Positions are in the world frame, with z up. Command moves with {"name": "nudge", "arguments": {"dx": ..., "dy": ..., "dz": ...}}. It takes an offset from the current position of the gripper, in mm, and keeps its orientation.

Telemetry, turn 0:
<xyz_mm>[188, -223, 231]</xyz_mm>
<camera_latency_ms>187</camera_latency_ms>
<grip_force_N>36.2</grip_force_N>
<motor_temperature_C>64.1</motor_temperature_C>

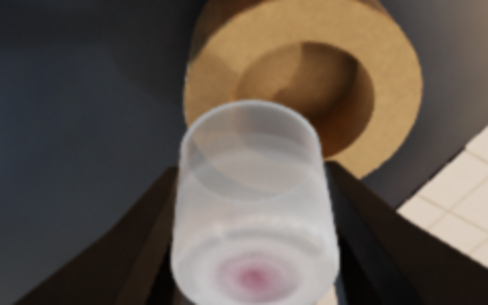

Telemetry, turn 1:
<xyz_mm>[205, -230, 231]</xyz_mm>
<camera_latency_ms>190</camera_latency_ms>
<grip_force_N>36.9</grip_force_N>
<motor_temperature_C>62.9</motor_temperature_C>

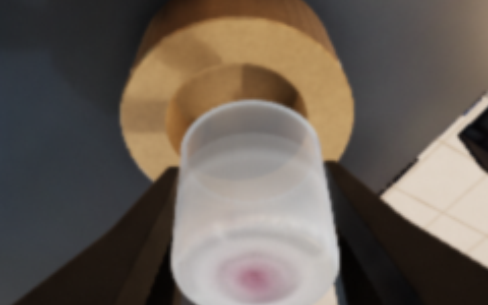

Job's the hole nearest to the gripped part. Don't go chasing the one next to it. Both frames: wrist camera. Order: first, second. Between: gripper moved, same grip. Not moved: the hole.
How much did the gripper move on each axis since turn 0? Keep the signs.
[17, -7, 0]
